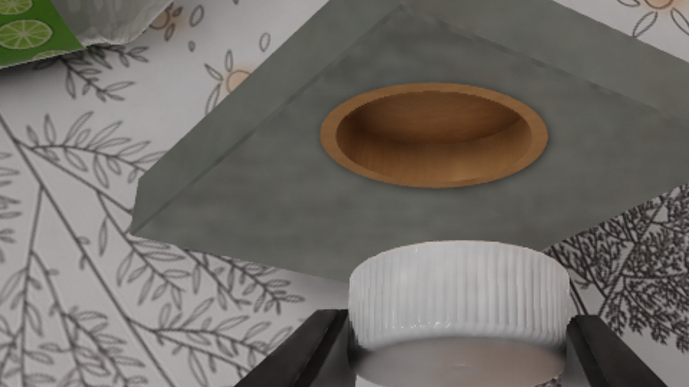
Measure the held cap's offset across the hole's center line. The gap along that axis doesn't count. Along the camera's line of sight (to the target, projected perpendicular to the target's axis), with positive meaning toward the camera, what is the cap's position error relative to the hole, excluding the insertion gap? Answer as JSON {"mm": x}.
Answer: {"mm": 8.4}
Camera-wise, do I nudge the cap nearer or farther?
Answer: farther
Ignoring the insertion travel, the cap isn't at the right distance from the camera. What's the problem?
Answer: It's too close to the camera.
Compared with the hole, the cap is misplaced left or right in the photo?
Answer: Right
